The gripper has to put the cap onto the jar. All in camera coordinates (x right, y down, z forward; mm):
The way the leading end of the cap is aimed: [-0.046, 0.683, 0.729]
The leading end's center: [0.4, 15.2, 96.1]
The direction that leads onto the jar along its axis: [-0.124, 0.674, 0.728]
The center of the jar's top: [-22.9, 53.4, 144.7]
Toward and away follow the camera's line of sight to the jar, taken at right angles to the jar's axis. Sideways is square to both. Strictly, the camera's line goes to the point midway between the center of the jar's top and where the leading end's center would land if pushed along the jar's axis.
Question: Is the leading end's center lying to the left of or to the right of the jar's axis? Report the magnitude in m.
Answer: 0.0156 m right
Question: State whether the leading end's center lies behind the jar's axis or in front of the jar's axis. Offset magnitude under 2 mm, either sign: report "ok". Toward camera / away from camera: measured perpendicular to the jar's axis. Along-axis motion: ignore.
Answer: in front
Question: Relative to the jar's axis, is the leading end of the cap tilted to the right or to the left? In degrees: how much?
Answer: 5° right
